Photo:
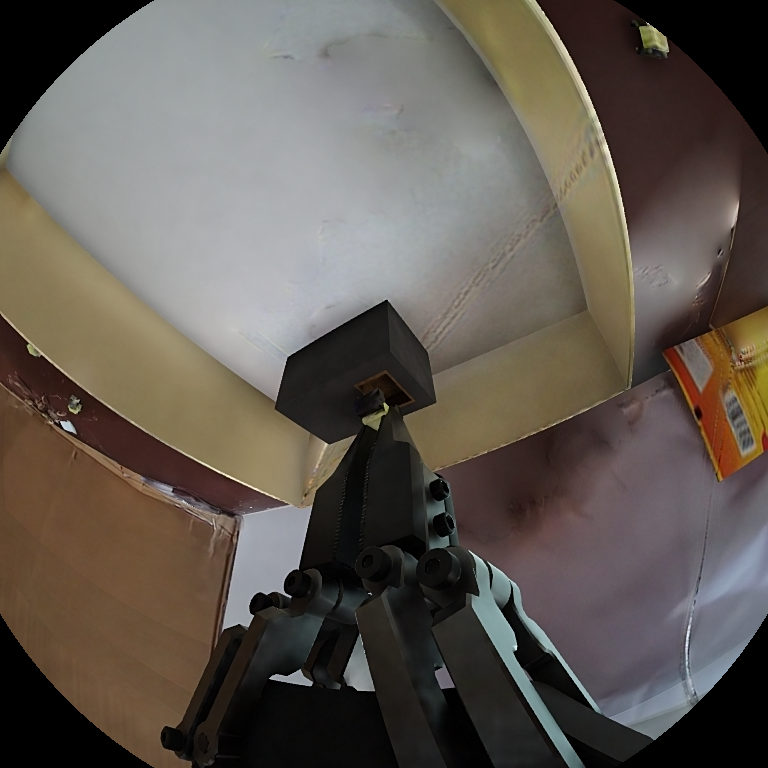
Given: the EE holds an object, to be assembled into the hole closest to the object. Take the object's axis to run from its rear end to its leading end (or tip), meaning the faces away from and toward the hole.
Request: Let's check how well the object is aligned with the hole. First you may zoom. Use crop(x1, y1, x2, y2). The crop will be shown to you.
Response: crop(320, 340, 440, 460)
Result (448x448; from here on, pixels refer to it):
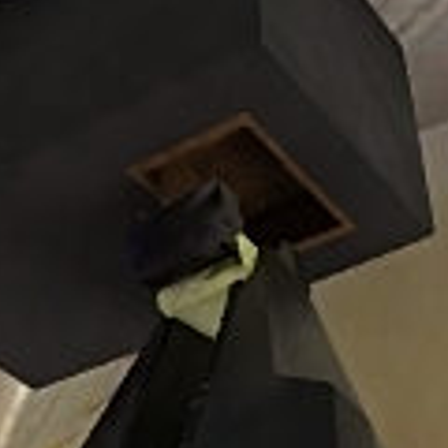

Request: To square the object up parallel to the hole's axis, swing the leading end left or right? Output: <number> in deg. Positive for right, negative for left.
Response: 7.6

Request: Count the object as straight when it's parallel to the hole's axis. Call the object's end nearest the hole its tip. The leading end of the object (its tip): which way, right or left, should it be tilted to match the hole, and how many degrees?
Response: Right, 7.6°

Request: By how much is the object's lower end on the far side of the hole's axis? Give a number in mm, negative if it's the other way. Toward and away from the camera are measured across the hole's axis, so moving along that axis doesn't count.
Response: 2

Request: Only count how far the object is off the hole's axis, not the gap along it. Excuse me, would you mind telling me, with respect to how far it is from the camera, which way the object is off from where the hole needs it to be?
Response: Too far from the camera

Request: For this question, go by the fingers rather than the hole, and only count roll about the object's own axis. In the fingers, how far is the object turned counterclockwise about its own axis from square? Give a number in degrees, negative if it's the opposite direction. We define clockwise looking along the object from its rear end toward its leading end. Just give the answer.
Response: -5.4

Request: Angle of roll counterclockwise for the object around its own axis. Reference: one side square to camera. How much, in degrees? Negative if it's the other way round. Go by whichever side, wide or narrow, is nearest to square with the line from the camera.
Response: 25.5

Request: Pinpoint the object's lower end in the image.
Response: (215, 228)

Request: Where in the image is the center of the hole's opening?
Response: (245, 200)

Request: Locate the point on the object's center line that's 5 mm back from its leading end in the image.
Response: (222, 269)

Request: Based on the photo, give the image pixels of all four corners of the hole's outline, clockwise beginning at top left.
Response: (142, 174), (245, 125), (342, 224), (245, 265)

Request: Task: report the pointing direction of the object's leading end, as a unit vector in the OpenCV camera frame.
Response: [-0.16, -0.75, 0.64]

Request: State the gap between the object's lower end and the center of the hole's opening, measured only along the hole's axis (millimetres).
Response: 1 mm

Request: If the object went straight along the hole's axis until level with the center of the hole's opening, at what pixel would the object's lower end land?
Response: (215, 217)

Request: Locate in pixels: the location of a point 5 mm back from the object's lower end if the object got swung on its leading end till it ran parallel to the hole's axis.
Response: (215, 269)
